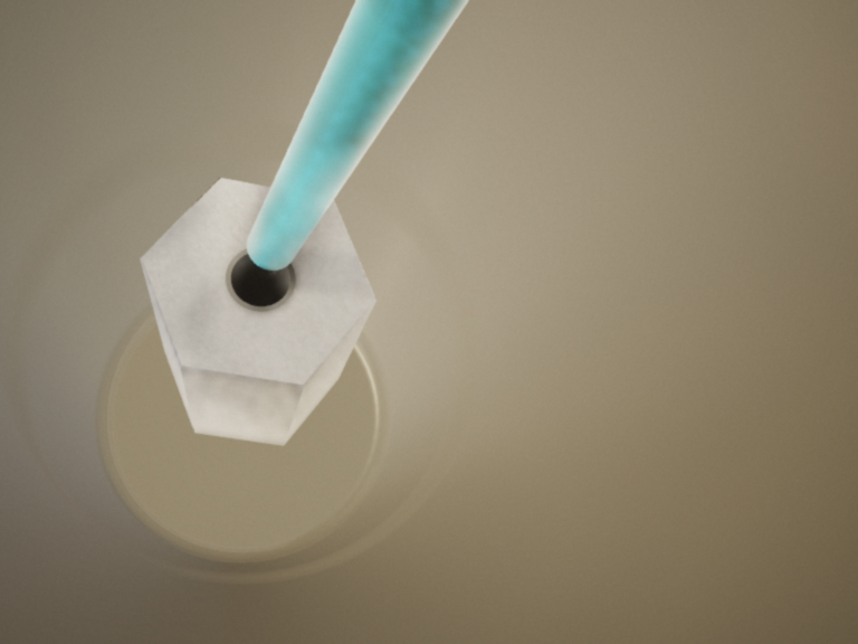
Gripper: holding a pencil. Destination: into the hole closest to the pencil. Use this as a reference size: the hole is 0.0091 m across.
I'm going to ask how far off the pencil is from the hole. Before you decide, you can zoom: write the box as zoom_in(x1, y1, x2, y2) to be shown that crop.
zoom_in(130, 150, 340, 360)
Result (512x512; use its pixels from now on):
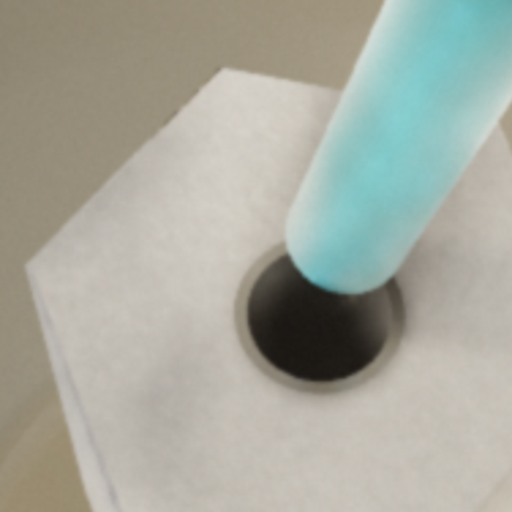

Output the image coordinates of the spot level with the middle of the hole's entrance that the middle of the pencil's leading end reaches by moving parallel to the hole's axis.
(337, 292)

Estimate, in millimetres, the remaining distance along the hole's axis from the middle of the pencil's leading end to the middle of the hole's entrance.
9 mm

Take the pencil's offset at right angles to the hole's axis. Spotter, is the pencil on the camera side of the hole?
No

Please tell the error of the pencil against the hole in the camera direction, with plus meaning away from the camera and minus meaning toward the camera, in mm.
+2 mm

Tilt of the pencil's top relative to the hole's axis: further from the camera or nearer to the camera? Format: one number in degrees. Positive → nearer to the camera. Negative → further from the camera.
5.0

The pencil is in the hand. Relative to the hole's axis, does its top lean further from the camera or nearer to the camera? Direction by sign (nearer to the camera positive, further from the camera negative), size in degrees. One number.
5.0

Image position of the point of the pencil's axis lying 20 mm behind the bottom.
(402, 136)

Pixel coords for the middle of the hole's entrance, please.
(320, 313)

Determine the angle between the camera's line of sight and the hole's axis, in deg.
19.7°

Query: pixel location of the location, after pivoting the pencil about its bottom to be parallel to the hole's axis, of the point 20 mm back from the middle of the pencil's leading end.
(359, 98)

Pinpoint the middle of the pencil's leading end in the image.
(343, 240)

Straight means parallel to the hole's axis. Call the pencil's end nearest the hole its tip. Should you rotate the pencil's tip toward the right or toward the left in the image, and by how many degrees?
Toward the right, 6.7°

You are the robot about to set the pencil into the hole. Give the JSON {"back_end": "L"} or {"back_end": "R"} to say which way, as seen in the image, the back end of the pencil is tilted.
{"back_end": "R"}

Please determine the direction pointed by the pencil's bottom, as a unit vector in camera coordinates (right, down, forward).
[-0.32, 0.19, 0.93]

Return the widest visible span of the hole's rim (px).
145 px

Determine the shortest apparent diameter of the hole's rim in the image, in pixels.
134 px

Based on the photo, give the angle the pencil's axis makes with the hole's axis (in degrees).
8.4°
